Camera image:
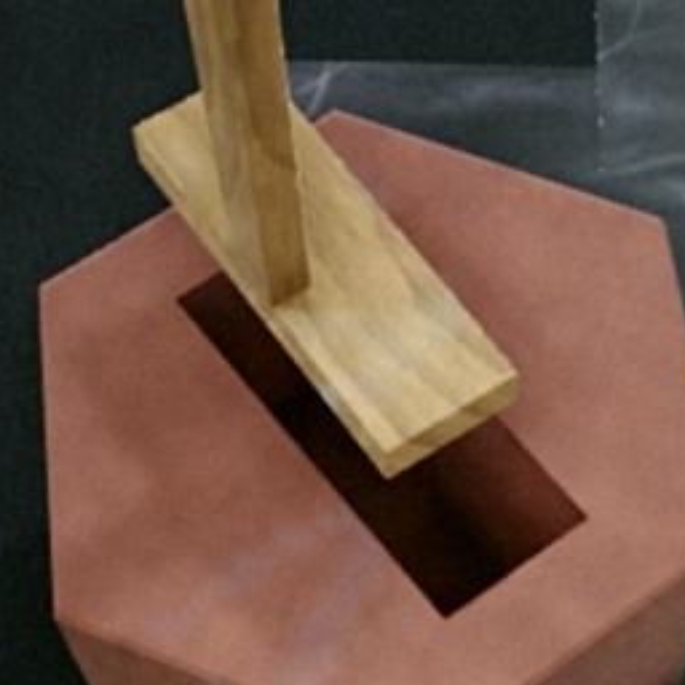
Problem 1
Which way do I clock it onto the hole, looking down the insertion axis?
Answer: Counterclockwise
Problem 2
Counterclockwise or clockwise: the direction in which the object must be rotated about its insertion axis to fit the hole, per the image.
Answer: counterclockwise
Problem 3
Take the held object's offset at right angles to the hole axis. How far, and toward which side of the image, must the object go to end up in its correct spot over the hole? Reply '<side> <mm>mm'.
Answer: right 4mm
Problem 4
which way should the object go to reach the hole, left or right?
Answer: right
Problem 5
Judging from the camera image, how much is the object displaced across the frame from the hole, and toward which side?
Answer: 4 mm toward the left
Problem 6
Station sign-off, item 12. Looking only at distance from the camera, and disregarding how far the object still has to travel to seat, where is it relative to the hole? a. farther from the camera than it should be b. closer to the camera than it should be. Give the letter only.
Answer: a
